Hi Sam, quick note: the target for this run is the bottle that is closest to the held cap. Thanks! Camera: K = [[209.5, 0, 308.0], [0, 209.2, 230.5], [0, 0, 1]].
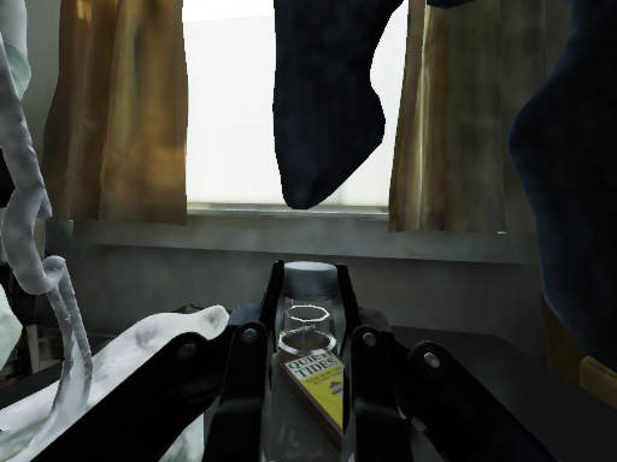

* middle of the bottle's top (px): x=307, y=312
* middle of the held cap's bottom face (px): x=309, y=292
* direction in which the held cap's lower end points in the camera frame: [-0.05, 1.00, -0.01]
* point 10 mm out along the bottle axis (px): x=308, y=292
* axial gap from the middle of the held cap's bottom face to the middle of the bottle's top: 10.2 mm
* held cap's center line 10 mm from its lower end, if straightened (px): x=309, y=273
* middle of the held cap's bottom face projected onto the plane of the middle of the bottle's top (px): x=308, y=312
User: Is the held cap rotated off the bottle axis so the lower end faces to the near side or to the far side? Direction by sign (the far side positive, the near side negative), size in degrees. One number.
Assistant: 1
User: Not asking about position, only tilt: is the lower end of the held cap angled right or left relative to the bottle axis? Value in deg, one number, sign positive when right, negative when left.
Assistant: 0
